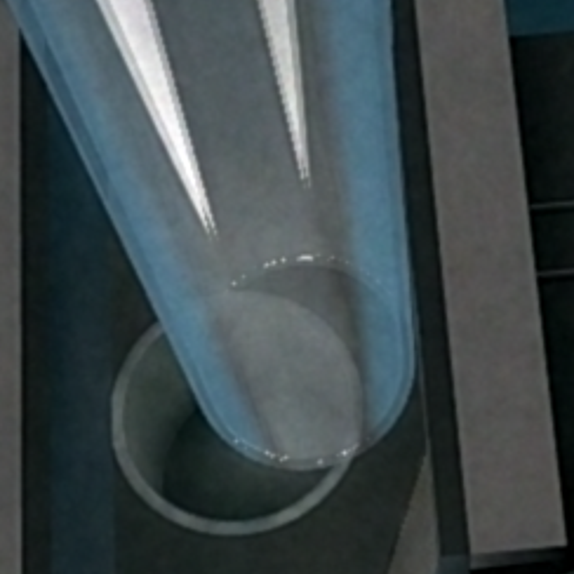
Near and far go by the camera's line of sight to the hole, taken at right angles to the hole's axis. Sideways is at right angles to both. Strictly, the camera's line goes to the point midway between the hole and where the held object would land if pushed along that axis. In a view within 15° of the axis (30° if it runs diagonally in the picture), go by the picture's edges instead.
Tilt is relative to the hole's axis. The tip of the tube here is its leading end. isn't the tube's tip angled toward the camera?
no

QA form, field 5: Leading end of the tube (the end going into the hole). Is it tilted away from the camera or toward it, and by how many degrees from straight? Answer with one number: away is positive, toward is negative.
4°

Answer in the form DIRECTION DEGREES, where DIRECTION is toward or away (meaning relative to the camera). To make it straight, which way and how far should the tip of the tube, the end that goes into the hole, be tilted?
toward 4

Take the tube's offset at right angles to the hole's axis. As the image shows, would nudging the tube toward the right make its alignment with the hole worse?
Yes

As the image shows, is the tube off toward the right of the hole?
Yes

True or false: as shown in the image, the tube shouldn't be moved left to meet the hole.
False
